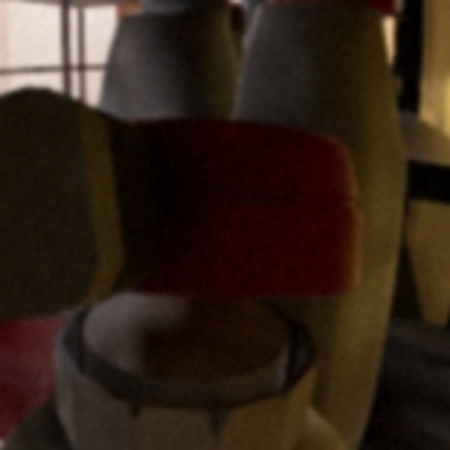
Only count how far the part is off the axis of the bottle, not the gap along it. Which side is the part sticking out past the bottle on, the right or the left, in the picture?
right
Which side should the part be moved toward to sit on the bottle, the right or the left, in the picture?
left
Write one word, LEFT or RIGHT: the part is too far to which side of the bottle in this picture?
RIGHT
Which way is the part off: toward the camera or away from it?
Toward the camera, 2.1 mm.
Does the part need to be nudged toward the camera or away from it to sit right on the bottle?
Away from it
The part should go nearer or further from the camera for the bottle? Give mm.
Further, 2.1 mm.
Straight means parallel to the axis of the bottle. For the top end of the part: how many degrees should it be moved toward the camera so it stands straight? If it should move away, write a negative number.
+15°
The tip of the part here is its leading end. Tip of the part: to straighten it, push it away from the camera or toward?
Away
